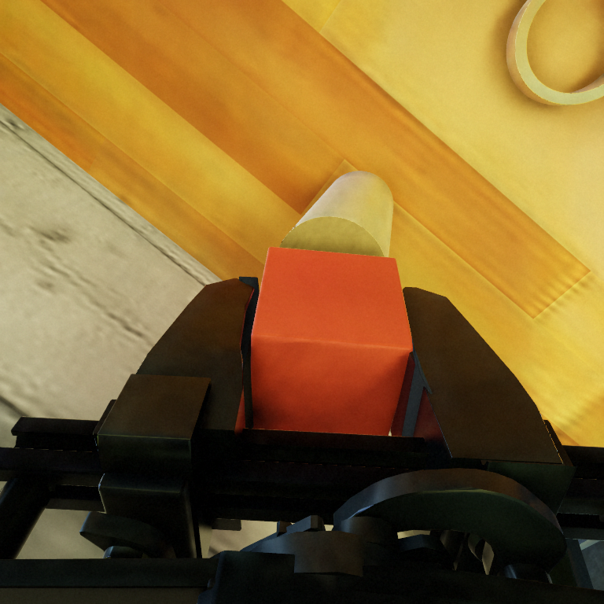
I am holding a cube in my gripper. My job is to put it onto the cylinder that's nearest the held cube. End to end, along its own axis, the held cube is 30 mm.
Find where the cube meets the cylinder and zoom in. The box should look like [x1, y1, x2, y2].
[170, 150, 460, 440]
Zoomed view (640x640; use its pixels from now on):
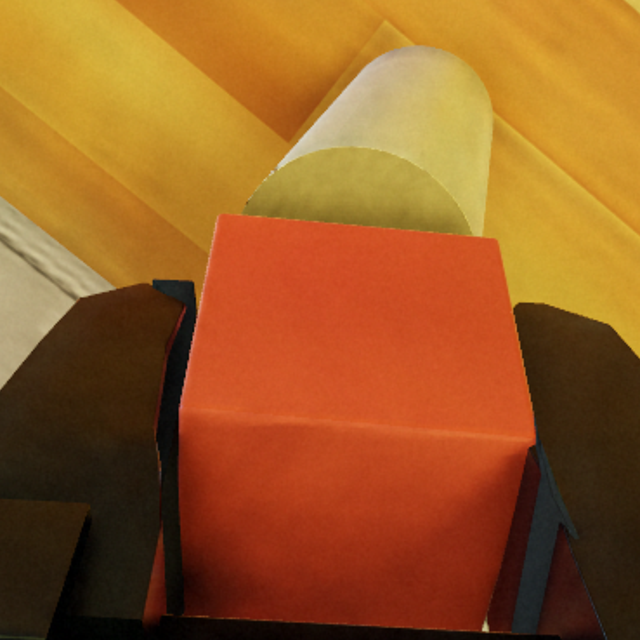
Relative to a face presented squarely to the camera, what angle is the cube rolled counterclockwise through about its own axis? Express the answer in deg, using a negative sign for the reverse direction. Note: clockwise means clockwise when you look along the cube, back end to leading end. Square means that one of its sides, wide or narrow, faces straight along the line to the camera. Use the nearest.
-5.6
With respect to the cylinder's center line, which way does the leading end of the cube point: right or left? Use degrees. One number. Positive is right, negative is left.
-12.5
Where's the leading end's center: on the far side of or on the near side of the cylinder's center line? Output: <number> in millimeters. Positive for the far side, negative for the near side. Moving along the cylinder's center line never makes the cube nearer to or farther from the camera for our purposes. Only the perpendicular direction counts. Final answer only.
+5
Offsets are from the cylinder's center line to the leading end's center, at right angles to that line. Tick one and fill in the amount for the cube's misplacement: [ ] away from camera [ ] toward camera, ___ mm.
Away from camera, 5 mm
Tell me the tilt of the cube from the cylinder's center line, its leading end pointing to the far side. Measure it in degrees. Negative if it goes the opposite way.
-10.9
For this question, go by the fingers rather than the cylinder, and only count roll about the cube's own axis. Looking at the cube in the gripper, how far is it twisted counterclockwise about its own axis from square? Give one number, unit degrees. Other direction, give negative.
-3.1
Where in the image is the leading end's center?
(343, 336)
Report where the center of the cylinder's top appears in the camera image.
(351, 270)
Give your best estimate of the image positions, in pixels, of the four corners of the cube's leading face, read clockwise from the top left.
(217, 209), (499, 235), (451, 445), (209, 424)
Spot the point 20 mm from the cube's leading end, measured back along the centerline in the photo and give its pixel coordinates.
(342, 462)
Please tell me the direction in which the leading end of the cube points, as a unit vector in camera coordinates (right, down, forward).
[0.05, -0.60, 0.80]
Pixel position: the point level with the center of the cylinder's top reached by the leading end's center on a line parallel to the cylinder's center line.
(353, 311)
